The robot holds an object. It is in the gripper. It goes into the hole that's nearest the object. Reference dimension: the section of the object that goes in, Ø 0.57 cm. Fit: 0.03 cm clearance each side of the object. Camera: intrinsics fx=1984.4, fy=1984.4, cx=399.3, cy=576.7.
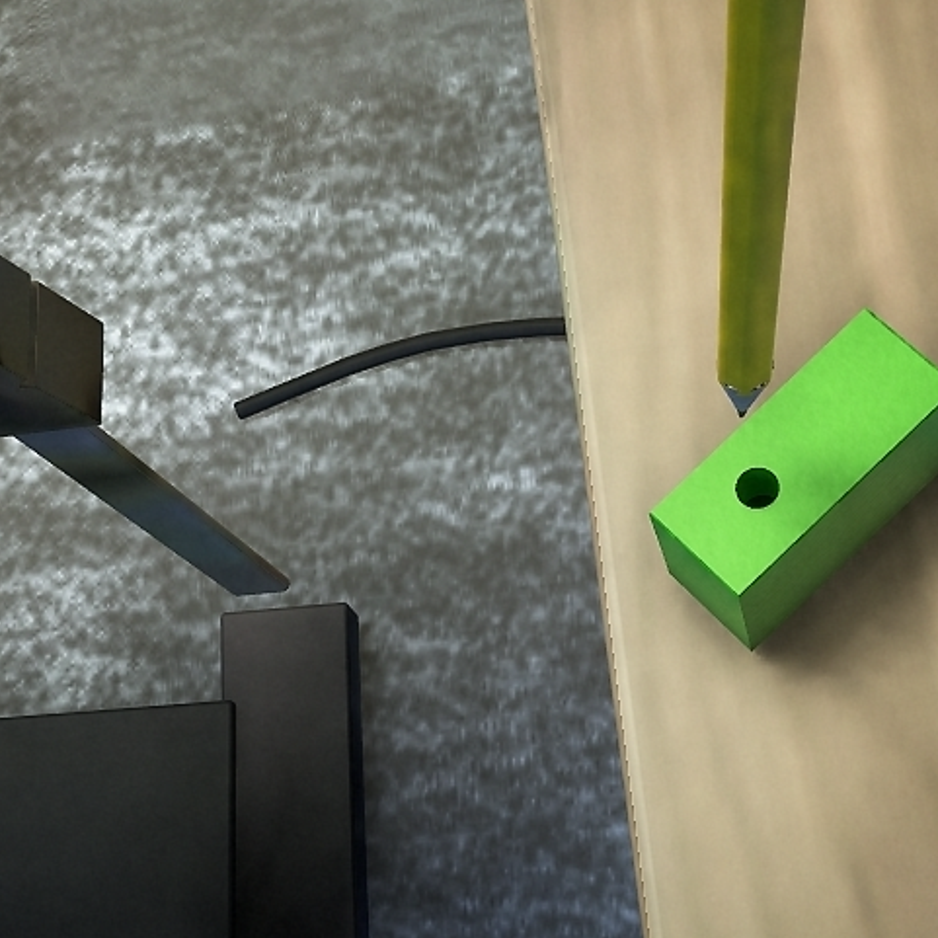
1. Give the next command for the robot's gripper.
Swing the object's tail end 5° to the left, pivoting on its lower end. Shift the object 5.8 mm nearer to the camera. Then slide it straight in.
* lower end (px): x=741, y=416
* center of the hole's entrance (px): x=757, y=488
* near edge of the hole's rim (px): x=761, y=508
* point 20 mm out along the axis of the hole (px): x=748, y=439
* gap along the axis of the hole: 14.2 mm
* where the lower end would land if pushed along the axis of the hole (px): x=748, y=451
